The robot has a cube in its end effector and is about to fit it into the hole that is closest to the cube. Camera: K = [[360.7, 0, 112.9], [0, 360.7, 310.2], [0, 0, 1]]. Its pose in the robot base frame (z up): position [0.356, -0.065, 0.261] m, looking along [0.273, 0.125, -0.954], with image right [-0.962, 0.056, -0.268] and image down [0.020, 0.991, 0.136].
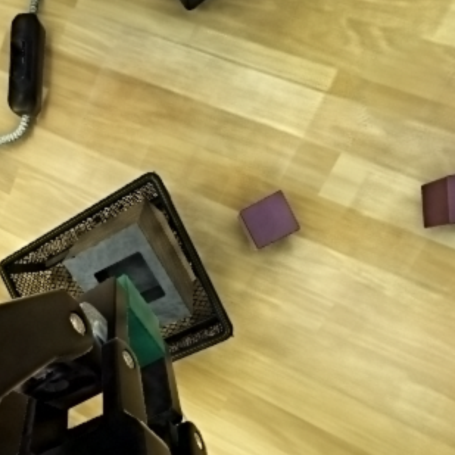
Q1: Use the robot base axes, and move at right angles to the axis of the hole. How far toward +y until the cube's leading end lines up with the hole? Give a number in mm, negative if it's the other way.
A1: 7
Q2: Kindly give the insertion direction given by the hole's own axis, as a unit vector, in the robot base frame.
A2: [0.04, -0.44, -0.90]
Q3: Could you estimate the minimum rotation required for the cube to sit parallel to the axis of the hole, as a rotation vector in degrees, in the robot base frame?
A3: [-1, 11, -5]
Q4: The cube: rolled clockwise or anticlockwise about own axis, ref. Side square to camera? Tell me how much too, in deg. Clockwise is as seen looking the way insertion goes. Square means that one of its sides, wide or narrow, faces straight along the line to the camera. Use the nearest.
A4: 30° anticlockwise
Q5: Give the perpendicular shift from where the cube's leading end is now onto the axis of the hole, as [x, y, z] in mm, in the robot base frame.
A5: [0.6, 6.9, -3.3]
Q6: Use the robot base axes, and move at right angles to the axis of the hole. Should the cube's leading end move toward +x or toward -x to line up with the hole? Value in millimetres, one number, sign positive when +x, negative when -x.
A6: 1
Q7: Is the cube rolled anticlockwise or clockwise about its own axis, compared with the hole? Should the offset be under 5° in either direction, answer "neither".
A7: neither
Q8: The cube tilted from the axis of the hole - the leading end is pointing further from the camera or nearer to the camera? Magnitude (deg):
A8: 5° further
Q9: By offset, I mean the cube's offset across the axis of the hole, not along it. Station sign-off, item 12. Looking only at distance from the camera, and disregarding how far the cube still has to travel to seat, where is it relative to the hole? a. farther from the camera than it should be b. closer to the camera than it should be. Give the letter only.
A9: b
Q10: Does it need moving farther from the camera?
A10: Yes.
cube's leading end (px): (116, 311)
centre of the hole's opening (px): (129, 284)
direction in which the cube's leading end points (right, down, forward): [-0.03, -0.52, 0.85]
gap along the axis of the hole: 36 mm
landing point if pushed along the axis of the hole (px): (128, 271)
